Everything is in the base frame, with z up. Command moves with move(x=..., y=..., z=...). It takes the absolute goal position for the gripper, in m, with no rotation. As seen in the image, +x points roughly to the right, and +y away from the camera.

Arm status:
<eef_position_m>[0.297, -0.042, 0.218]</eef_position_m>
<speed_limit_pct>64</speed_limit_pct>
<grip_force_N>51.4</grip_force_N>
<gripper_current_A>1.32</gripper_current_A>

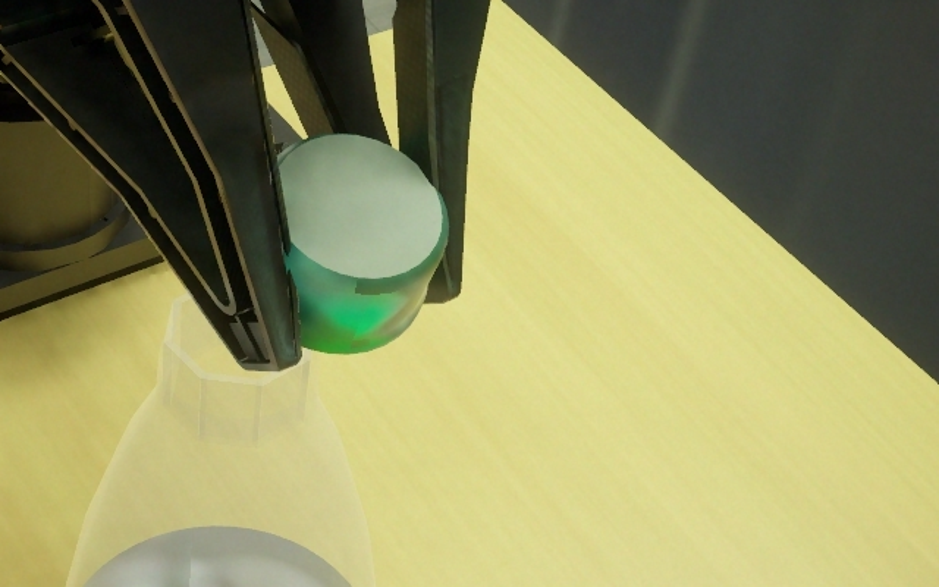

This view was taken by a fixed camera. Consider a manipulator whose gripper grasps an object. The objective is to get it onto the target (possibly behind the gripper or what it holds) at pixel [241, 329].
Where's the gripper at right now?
[0.297, -0.042, 0.218]
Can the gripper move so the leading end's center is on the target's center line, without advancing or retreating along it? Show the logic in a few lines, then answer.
Now at [0.297, -0.042, 0.218]
Move by [-0.014, -0.009, 0.000]
x: 0.297 - 0.014 = 0.283
y: -0.042 - 0.009 = -0.051
z: 0.218 + 0.000 = 0.218
Final answer: move(x=0.283, y=-0.051, z=0.218)
